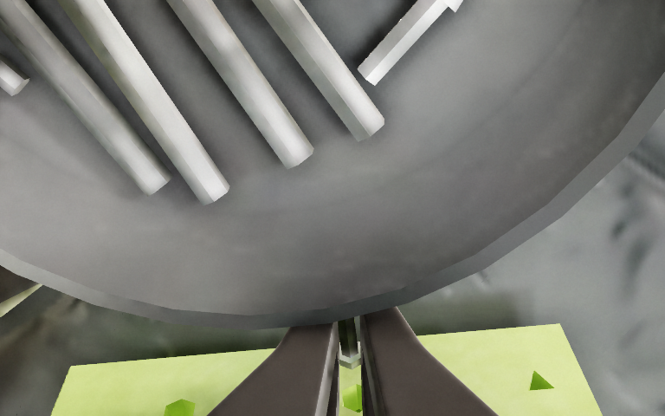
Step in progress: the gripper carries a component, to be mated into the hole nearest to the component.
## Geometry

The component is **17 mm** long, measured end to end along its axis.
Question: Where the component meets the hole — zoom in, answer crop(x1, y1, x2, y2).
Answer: crop(270, 276, 410, 416)
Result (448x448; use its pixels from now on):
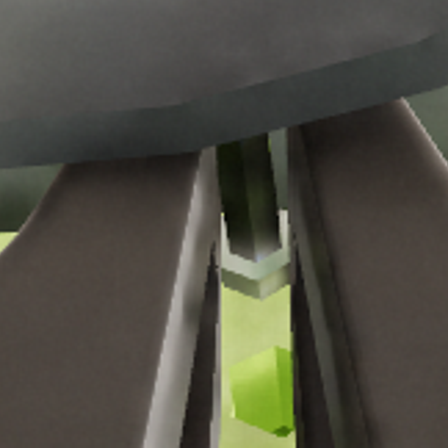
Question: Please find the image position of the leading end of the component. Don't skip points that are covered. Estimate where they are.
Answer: (258, 267)
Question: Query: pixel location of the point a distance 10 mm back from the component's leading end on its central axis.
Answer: (244, 167)
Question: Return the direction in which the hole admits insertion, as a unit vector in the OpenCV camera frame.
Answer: [0.09, 0.79, 0.61]
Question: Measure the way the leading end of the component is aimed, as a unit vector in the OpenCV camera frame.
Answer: [0.11, 0.79, 0.60]
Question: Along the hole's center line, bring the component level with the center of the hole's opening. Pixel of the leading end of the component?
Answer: (268, 353)
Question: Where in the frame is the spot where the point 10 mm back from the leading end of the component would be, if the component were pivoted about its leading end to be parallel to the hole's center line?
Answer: (248, 169)
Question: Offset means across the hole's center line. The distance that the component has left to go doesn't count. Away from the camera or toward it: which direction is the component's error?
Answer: Away from the camera.
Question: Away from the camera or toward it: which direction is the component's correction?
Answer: Toward the camera.
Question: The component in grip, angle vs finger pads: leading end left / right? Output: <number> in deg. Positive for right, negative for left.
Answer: 5
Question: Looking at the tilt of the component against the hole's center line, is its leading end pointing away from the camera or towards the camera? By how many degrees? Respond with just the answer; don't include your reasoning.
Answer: Towards, 1°
